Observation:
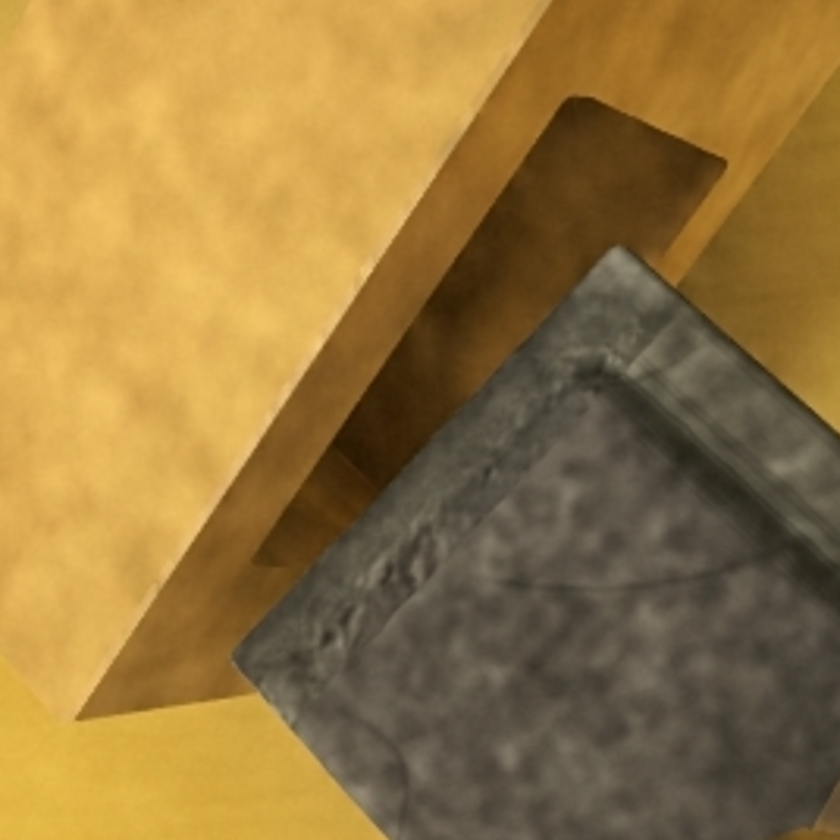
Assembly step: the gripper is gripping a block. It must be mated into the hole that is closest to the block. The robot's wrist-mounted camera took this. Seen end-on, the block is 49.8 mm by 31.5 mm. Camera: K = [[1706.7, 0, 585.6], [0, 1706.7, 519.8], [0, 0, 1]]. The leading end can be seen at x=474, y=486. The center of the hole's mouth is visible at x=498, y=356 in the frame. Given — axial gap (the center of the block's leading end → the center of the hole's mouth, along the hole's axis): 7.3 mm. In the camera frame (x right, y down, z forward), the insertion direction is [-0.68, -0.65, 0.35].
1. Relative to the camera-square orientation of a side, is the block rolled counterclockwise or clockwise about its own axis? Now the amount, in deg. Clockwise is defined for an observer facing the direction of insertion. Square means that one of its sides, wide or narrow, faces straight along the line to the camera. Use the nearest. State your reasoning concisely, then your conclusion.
Across its leading end, its midline runs from x=293, y=678 to x=657, y=292
Square to the camera, that would run from x=285, y=675 to x=661, y=299
So it's rolled about 4° counterclockwise
Answer: 4° counterclockwise

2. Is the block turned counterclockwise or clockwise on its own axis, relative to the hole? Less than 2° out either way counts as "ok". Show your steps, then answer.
Across its leading end, its midline runs from x=293, y=678 to x=657, y=292
Matched to the hole, that would run from x=333, y=679 to x=630, y=273
So it's rolled about 17° clockwise
Answer: clockwise

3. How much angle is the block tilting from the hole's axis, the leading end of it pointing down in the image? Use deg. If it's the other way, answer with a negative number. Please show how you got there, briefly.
Leading end at x=474, y=486
30 mm back along its center line: x=697, y=708
If it were straight, that would be at x=698, y=706
The difference has a component of 2.5 px down in the image
At about 11.41 px/mm, that's 2.5 / 11.41 = 0.2 mm
Its back end leans asin(0.2 / 30) = 0° that way
Answer: 0

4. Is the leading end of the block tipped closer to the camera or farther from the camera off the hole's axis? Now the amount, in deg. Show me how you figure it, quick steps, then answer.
If it were straight, the block would be seen about 66° from end-on
It's seen about 67° from end-on
Its back end leans 67 - 66 = 1° farther from the camera, so its leading end points closer to the camera
Answer: 1° closer
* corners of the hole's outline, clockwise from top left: x=571, y=88, x=731, y=162, x=443, y=558, x=244, y=568
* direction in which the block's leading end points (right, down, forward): [-0.67, -0.66, 0.34]
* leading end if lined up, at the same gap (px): x=550, y=405
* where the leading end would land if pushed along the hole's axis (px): x=424, y=436
